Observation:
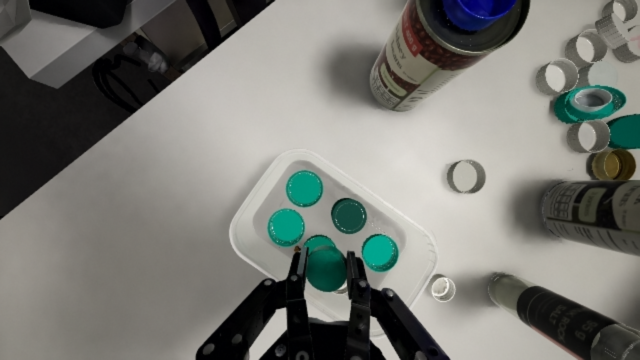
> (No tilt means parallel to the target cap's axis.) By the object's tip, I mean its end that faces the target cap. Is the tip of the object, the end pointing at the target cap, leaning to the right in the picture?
Yes

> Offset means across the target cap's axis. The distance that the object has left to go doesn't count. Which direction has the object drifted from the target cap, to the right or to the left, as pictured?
It has drifted to the right.

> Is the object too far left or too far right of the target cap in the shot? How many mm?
Right, 6.7 mm

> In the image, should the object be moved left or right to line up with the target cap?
Left

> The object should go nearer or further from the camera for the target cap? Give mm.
Nearer, 3.9 mm.
